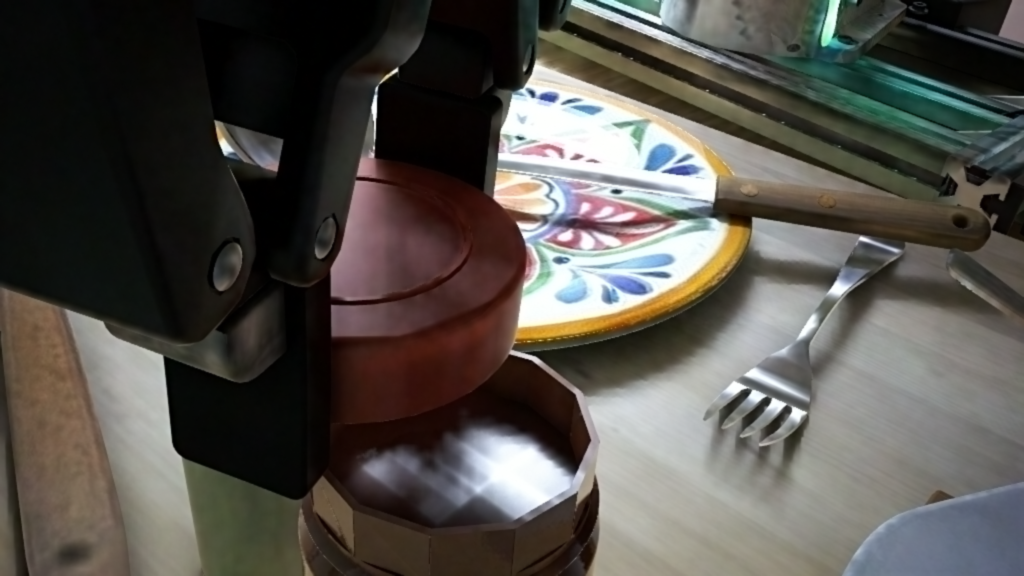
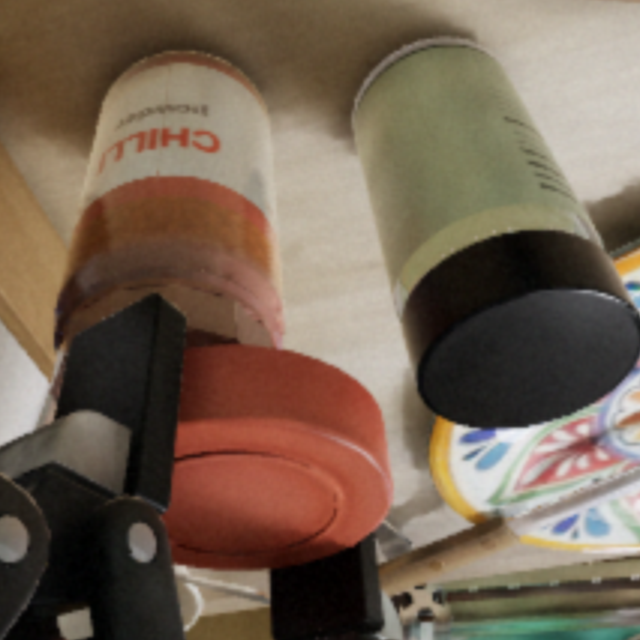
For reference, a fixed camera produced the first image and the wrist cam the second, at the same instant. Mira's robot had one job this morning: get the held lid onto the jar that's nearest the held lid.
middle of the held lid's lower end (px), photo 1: x=350, y=310
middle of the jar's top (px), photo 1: x=453, y=425
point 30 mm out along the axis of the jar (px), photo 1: x=459, y=276
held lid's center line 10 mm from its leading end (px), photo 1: x=350, y=259
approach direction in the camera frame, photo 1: [-0.06, 0.83, 0.55]
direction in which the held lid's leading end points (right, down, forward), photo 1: [-0.10, 0.82, 0.56]
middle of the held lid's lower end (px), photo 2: x=237, y=437
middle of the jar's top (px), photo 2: x=165, y=399
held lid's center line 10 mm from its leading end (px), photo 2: x=236, y=484
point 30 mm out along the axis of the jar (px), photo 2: x=157, y=526
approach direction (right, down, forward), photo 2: [-0.03, -0.72, 0.69]
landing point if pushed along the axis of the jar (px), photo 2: x=235, y=364
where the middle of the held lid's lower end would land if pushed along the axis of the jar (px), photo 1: x=353, y=395
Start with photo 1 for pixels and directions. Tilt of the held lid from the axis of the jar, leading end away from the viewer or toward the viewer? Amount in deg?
away, 1.0°
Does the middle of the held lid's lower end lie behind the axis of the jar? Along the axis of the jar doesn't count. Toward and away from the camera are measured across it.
yes
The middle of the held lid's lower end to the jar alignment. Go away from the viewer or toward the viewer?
toward
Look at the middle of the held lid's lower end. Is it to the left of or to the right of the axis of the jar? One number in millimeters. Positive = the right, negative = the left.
-17
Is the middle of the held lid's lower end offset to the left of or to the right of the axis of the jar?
left
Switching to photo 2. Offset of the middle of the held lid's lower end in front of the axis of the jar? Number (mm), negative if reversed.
12
